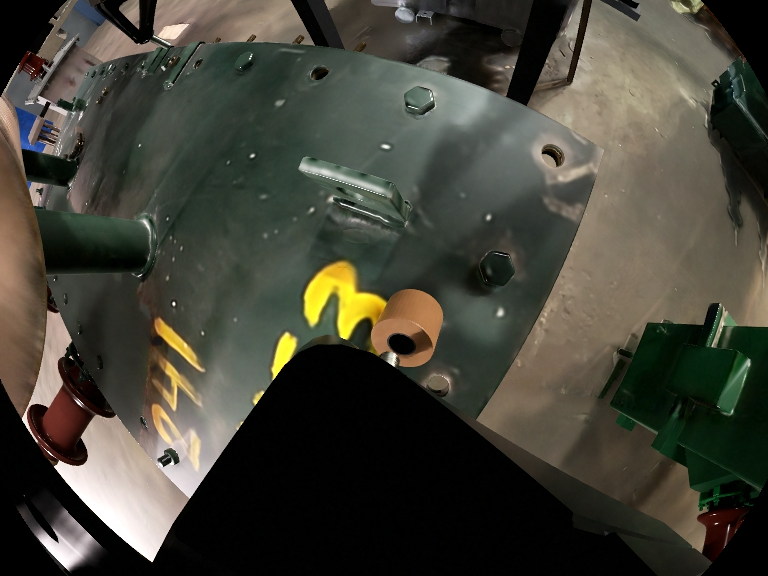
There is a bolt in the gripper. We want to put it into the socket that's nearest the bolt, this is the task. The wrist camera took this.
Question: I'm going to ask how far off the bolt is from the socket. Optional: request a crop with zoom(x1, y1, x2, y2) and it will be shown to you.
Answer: zoom(350, 290, 450, 390)
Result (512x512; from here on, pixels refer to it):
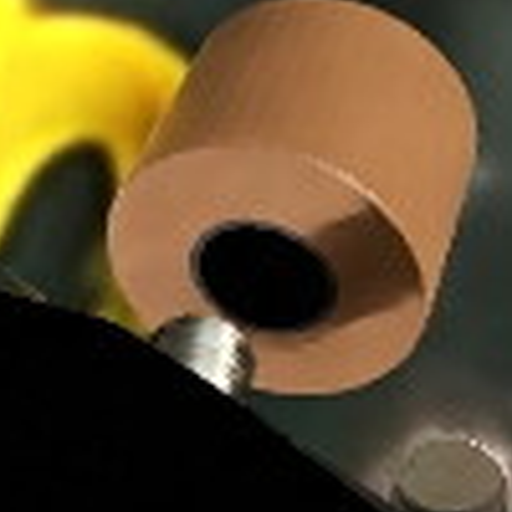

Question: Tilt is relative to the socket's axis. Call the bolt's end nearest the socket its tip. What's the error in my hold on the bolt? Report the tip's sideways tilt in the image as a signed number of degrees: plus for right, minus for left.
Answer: -7°

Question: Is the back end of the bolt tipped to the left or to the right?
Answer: right

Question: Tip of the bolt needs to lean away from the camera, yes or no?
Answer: No

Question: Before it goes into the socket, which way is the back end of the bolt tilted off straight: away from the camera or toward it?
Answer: The back end is tilted 20° toward the camera.

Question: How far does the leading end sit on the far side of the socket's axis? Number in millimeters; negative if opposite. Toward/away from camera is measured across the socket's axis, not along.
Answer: 7.6

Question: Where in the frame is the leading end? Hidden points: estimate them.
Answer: (198, 359)

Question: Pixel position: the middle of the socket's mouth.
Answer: (263, 279)

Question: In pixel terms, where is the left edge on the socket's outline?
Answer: (199, 251)

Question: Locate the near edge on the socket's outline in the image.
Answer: (283, 233)

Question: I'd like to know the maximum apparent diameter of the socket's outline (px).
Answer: 135

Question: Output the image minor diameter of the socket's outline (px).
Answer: 94

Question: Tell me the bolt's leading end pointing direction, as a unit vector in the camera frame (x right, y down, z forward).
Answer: [0.11, -0.27, 0.96]

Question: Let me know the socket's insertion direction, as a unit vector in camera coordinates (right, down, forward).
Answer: [0.33, -0.52, 0.79]

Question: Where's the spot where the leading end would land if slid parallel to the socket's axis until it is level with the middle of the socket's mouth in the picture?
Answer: (214, 325)
